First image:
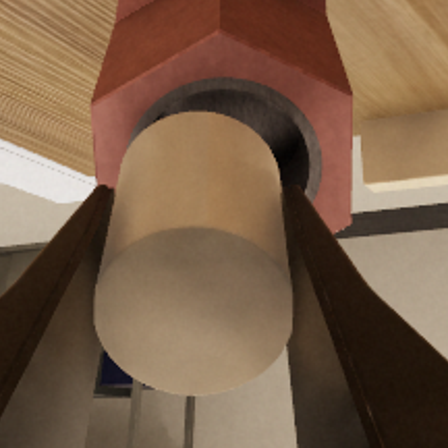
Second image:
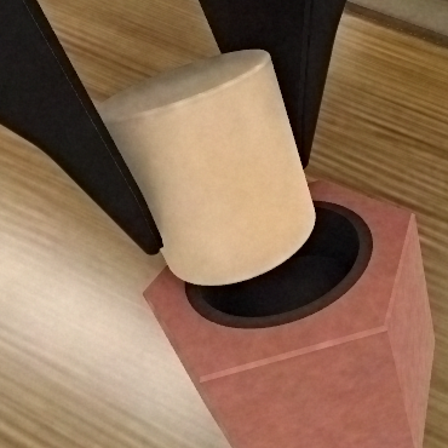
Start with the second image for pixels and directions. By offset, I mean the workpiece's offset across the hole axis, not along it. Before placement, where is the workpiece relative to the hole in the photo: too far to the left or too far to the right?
It's too far to the left.
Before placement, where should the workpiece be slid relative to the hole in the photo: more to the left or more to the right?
It should be slid more to the right.
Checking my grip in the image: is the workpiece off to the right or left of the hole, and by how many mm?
Left, 5 mm
